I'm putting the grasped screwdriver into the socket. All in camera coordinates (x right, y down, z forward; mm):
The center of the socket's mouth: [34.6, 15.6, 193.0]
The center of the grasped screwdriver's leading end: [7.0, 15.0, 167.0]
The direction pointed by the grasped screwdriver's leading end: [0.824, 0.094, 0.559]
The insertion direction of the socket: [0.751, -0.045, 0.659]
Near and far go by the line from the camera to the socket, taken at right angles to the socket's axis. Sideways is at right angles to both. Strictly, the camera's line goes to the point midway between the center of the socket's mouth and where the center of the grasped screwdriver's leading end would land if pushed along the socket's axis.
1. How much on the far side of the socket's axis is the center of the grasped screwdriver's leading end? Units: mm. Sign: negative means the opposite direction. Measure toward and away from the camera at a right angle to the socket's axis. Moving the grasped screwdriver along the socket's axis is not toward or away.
-2
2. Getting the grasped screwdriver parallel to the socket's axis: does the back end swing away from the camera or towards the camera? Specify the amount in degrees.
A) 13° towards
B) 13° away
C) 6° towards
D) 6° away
C
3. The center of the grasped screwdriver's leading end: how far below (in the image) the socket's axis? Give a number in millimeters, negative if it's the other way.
-2
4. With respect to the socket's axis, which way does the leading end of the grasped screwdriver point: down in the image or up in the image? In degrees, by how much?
Down, 9°
